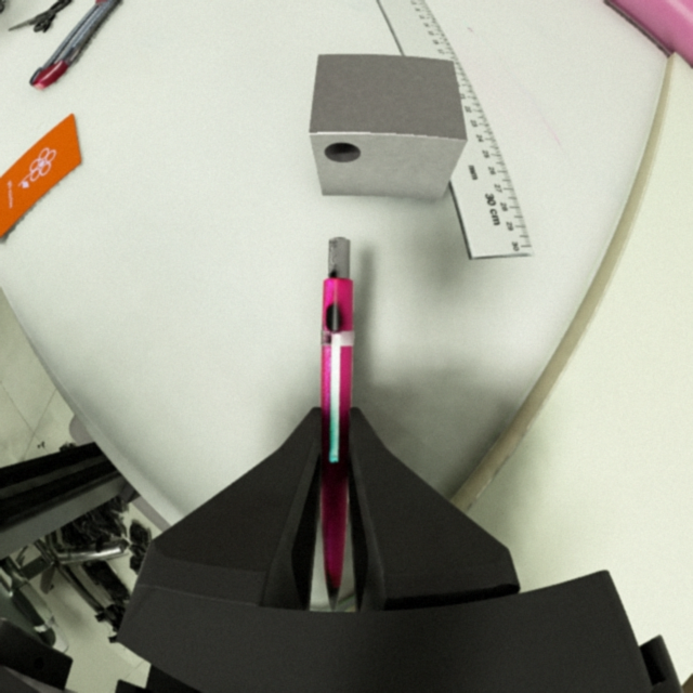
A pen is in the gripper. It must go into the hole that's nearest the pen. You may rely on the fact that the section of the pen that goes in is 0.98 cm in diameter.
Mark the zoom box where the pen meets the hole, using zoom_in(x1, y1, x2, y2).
zoom_in(180, 90, 480, 390)
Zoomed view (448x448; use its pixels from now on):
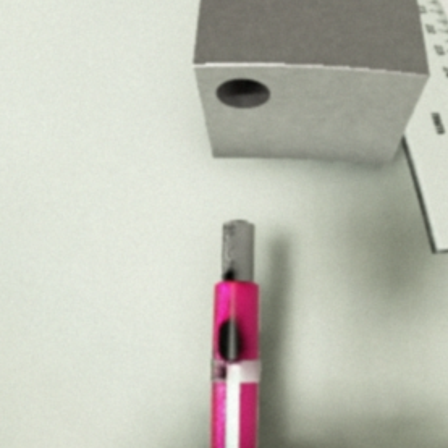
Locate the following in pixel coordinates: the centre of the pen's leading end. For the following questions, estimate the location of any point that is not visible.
[238, 222]
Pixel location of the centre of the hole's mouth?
[243, 94]
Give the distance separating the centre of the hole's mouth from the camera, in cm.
13.1 cm
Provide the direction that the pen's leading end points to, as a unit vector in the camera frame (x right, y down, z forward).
[0.02, -1.00, -0.07]
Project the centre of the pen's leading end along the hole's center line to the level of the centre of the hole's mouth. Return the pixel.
[244, 88]
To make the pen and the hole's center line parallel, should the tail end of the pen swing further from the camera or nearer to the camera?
Nearer
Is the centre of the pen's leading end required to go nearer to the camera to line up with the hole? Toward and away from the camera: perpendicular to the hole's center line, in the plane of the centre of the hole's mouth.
No
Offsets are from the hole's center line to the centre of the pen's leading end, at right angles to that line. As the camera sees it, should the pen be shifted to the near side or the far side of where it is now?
the far side
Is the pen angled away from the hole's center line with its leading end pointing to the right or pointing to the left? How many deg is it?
Left, 1°
